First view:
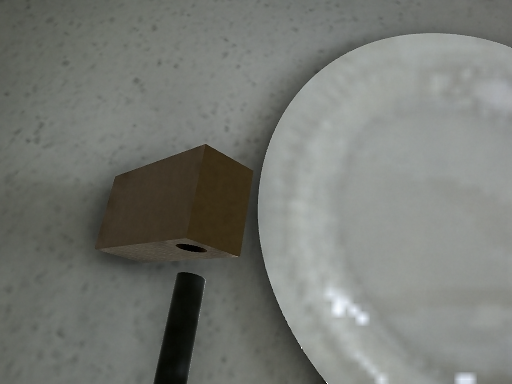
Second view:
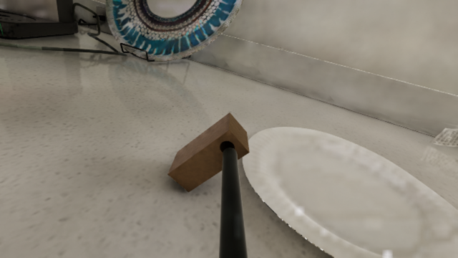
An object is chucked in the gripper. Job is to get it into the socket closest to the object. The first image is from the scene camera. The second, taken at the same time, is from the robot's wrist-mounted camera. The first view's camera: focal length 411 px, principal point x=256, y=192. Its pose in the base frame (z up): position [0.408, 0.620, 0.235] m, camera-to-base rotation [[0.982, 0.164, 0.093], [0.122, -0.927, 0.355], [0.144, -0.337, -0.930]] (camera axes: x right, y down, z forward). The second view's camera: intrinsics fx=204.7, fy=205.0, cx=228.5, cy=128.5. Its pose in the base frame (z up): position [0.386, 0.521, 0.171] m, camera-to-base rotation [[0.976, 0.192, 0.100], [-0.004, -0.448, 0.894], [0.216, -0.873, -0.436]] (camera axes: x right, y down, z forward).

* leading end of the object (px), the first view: x=191, y=276
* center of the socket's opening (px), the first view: x=191, y=248
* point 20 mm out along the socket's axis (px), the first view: x=179, y=307
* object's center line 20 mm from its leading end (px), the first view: x=178, y=338
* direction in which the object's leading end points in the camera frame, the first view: [0.13, -0.88, 0.46]
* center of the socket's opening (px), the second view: x=227, y=147
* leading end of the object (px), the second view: x=229, y=153
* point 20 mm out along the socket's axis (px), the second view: x=226, y=163
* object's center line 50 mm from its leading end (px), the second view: x=230, y=203
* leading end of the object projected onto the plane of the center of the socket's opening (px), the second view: x=230, y=146
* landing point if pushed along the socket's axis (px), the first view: x=196, y=248
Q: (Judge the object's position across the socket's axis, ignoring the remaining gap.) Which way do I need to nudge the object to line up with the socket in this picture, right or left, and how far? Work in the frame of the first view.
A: Left, 1.8 mm
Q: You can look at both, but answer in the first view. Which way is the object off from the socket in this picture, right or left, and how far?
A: Right, 1.8 mm
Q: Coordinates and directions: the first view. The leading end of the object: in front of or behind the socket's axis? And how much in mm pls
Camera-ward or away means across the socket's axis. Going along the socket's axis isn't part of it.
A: in front, 1.2 mm
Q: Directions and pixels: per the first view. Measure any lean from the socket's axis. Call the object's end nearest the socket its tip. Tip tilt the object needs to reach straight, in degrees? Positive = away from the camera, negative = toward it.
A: -7°
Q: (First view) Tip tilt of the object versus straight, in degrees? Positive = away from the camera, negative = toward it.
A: +7°
